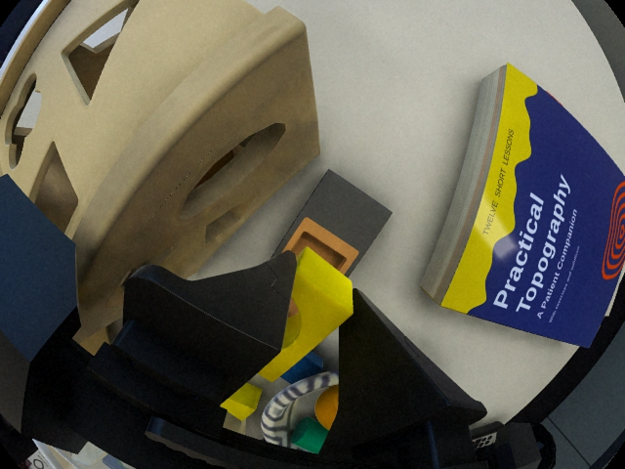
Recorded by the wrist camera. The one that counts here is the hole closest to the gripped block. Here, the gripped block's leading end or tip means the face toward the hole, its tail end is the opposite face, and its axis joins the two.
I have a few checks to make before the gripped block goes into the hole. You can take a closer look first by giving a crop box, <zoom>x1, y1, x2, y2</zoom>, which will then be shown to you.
<zoom>180, 200, 380, 400</zoom>
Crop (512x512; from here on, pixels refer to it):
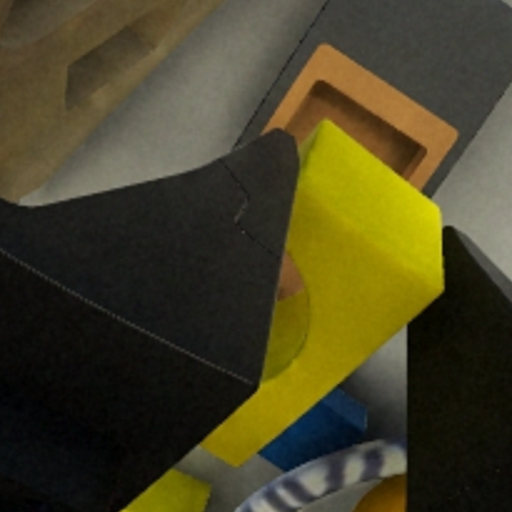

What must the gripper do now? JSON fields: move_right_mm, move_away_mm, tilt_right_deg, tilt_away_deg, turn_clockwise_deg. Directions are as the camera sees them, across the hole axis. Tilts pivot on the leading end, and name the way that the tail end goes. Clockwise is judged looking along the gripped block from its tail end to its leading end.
{"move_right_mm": -0.2, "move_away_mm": 0.1, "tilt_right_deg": 0, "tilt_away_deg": -9, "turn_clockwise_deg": -6}

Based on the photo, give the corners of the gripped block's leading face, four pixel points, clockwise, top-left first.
(324, 114), (442, 208), (264, 379), (159, 306)

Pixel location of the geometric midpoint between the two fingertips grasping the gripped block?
(368, 199)

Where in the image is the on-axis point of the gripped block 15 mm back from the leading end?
(278, 304)

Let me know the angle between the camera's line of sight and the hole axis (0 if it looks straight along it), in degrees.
19

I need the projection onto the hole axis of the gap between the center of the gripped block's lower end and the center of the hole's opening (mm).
30.9
